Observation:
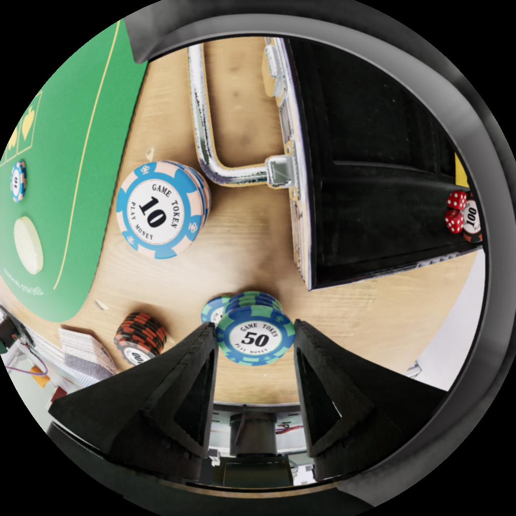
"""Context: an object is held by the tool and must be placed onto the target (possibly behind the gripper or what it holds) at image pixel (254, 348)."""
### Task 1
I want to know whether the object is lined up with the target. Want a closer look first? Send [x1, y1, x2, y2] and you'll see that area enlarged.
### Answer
[150, 240, 330, 420]
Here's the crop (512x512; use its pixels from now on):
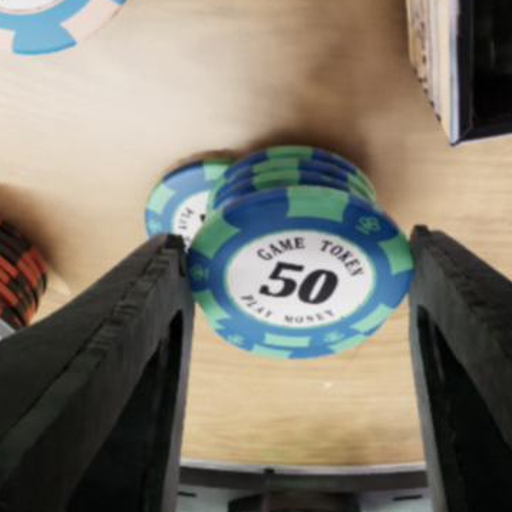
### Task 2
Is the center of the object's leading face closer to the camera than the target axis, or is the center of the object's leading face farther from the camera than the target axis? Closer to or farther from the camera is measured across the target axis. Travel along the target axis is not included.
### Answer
closer
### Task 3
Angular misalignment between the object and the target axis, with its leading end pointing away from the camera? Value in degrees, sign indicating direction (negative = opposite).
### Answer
+0.7
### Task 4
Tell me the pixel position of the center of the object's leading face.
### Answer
(299, 270)
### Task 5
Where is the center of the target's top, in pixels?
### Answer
(297, 309)
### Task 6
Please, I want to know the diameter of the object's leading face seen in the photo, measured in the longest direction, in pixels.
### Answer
223 px
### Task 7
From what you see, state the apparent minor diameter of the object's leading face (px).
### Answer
152 px
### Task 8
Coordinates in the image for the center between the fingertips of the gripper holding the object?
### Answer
(300, 262)
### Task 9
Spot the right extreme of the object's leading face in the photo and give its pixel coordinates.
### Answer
(410, 265)
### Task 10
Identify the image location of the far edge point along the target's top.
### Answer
(299, 360)
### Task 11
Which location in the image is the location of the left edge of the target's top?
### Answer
(199, 309)
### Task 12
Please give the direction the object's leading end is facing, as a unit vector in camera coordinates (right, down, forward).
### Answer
[-0.03, -0.40, 0.92]
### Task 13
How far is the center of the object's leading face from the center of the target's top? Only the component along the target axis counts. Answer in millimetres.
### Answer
4 mm
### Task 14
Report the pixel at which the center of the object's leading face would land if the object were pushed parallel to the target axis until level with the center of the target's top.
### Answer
(299, 253)
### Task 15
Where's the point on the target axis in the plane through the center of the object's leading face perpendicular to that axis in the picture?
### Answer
(297, 325)
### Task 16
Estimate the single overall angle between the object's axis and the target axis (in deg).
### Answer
0.9°
